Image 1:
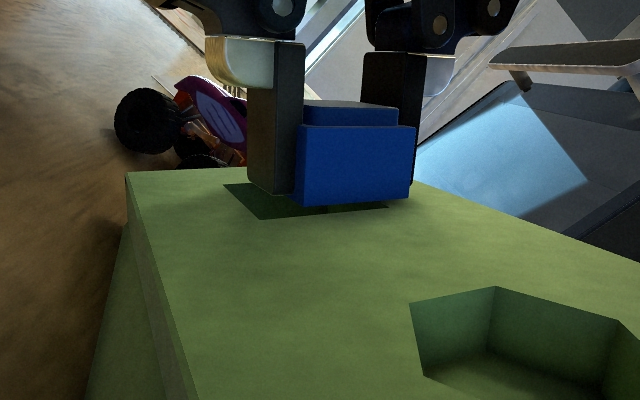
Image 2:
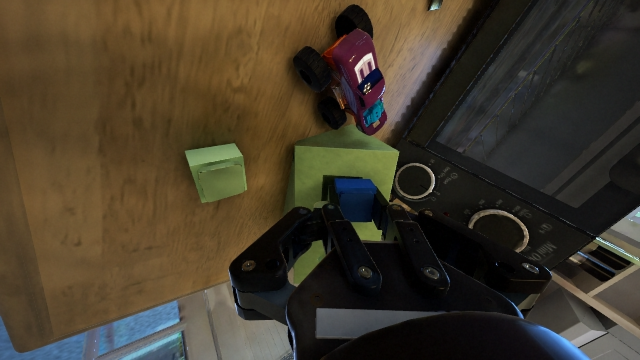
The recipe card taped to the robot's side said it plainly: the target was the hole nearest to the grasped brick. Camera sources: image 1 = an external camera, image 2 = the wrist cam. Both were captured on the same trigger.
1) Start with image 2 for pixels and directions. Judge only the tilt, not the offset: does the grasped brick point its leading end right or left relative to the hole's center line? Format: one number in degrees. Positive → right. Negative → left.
-1
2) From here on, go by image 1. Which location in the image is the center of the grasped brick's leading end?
(329, 187)
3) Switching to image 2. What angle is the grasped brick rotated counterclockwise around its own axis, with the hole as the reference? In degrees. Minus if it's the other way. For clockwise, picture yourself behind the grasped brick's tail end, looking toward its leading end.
2
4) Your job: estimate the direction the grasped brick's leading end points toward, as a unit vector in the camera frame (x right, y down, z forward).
[-0.01, -0.37, 0.93]
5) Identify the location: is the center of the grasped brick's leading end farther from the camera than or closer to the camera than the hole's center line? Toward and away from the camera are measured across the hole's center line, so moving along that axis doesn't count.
farther
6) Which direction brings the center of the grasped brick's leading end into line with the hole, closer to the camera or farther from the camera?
closer
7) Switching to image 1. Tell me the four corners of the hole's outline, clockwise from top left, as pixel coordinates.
(222, 184), (329, 177), (390, 207), (259, 220)
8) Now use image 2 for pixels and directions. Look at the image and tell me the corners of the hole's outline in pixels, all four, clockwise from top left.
(322, 174), (362, 177), (357, 211), (320, 210)
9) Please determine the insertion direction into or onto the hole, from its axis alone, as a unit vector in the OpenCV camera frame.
[0.00, -0.37, 0.93]
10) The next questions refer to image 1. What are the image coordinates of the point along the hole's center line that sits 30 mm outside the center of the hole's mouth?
(304, 84)
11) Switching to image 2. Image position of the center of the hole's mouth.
(341, 194)
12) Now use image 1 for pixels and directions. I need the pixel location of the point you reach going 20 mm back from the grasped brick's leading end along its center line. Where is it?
(334, 117)
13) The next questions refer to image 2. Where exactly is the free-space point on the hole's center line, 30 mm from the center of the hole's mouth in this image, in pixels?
(344, 211)
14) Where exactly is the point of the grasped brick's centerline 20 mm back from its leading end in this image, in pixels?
(355, 205)
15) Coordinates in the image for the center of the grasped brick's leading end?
(351, 195)
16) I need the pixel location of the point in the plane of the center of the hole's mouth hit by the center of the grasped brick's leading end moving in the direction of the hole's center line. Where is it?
(350, 194)
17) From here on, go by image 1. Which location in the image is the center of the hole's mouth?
(300, 195)
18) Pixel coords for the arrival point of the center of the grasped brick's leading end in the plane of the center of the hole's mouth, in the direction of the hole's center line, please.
(329, 192)
